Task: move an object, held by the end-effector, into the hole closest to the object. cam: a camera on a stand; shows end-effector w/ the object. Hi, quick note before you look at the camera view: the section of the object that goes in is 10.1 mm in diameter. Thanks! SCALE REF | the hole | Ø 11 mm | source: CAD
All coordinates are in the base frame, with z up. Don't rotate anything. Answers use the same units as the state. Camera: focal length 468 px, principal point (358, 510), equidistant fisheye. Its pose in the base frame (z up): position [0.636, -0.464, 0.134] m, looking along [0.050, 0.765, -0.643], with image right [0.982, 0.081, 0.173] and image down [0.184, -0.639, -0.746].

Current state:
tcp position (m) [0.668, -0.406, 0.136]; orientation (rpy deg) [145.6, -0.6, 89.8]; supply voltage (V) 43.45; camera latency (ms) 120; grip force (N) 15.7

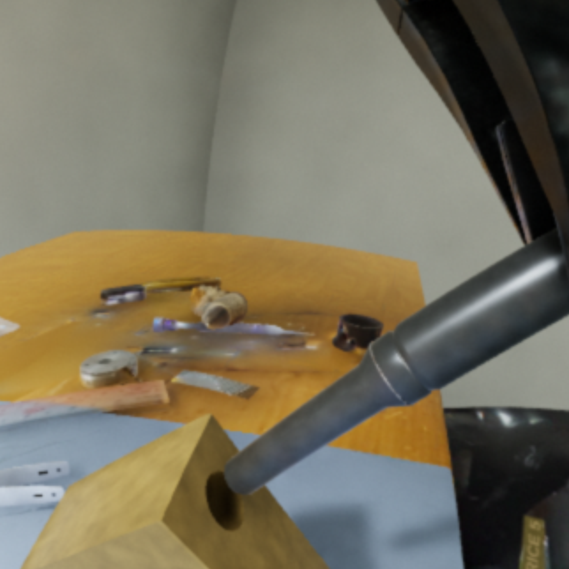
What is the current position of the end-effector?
[0.668, -0.406, 0.136]
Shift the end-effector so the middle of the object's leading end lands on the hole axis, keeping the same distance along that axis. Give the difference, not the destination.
[0.002, 0.001, -0.003]
